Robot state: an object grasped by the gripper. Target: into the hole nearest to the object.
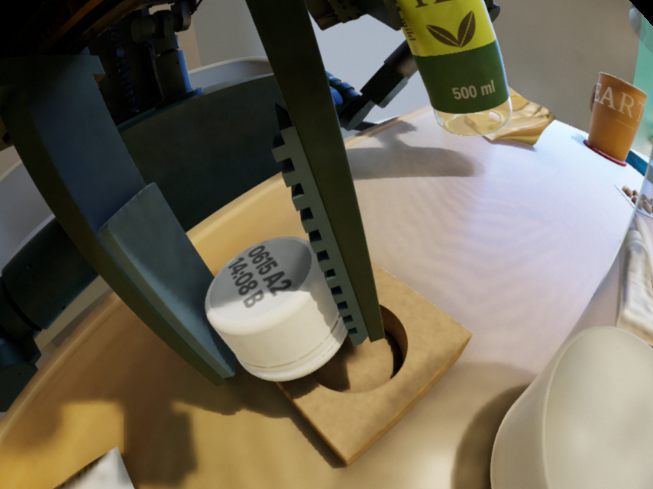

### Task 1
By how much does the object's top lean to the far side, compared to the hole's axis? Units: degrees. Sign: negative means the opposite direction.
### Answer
5
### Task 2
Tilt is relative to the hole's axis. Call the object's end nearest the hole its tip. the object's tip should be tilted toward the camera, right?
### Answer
no
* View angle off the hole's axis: 31 degrees
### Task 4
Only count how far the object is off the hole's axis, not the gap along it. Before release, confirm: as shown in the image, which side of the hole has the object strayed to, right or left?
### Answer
Left
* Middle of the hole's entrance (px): [352, 341]
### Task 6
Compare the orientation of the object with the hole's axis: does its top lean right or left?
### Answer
Left
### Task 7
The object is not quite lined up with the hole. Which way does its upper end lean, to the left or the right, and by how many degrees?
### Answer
To the left, 11°
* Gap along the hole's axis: 12 mm
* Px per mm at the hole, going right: 3.4
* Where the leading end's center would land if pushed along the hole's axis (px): [299, 350]
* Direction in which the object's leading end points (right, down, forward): [0.26, 0.68, 0.68]
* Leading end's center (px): [291, 328]
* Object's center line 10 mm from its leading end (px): [275, 303]
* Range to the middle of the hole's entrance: 8.4 cm
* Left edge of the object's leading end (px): [238, 344]
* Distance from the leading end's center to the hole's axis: 16 mm
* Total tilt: 12 degrees
